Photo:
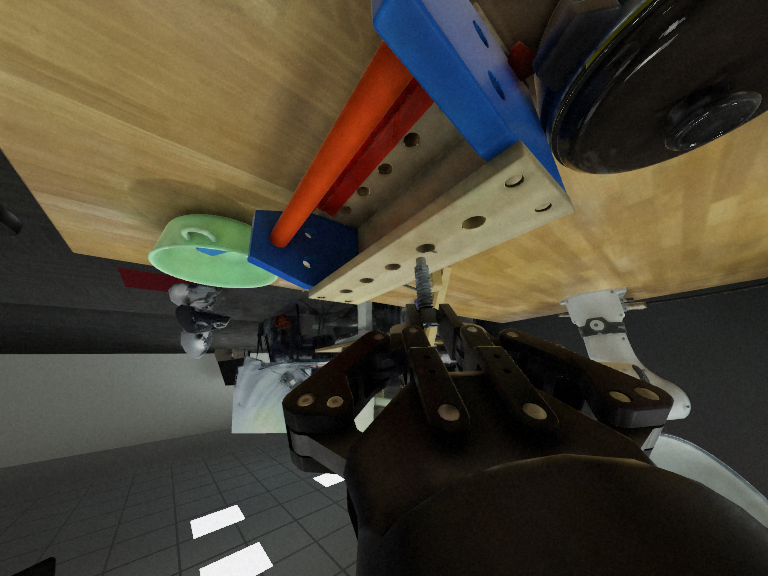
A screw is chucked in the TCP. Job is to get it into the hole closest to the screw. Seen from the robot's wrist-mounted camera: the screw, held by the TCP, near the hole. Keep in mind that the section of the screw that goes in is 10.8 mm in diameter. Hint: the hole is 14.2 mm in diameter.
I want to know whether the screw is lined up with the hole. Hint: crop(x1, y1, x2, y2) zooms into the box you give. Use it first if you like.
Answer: crop(380, 220, 480, 320)
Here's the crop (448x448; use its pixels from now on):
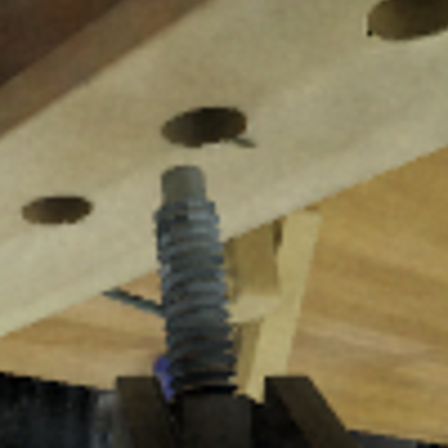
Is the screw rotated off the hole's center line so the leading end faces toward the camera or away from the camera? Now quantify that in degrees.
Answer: 1° away
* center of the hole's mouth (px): (204, 128)
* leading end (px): (181, 173)
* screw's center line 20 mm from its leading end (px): (193, 283)
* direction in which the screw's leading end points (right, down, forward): [-0.04, -0.94, 0.33]
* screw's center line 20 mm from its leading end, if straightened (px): (194, 284)
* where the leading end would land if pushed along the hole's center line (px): (177, 138)
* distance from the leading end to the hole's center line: 0.0051 m
